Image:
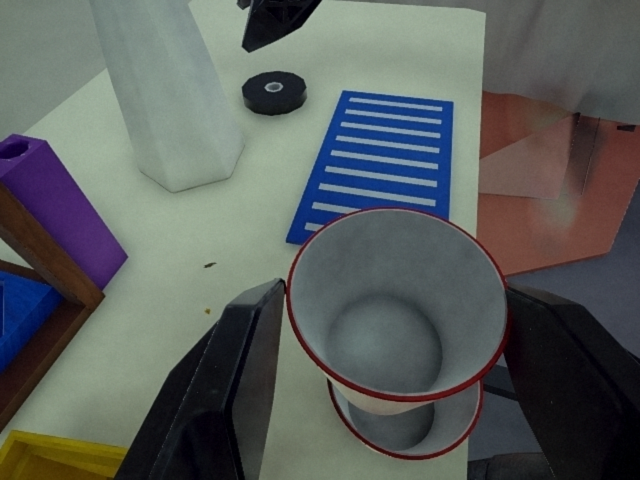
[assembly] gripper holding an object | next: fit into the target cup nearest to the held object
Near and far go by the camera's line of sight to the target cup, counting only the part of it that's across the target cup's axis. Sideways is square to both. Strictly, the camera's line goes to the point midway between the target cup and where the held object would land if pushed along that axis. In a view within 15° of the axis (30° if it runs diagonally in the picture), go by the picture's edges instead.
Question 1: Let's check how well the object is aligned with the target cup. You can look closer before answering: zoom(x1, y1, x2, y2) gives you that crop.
zoom(270, 170, 580, 480)
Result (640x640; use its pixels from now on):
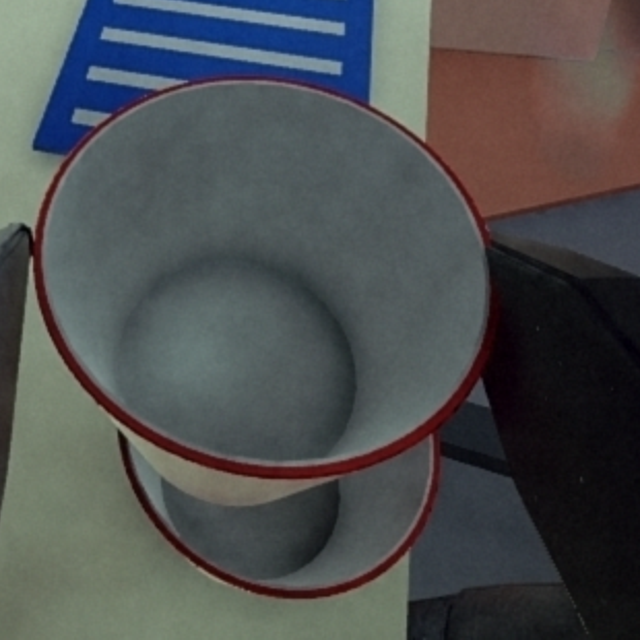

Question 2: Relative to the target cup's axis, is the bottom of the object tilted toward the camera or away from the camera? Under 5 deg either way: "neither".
neither

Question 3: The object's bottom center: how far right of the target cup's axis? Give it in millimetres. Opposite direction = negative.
-8.3

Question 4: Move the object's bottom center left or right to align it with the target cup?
Right

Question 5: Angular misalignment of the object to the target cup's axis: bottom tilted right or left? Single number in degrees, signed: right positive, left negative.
1.4

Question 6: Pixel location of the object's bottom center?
[228, 395]

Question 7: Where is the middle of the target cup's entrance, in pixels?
[275, 417]

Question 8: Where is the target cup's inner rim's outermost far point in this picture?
[314, 294]

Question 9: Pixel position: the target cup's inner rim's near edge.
[227, 570]

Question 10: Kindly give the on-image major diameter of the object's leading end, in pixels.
219

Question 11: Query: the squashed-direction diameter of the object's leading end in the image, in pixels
201

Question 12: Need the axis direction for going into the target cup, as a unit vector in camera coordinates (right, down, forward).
[0.02, 0.63, 0.78]

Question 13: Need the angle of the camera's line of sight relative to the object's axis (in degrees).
21.1

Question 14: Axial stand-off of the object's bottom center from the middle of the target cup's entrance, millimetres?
3.4 mm

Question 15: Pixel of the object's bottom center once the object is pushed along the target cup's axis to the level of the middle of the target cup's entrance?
[226, 402]
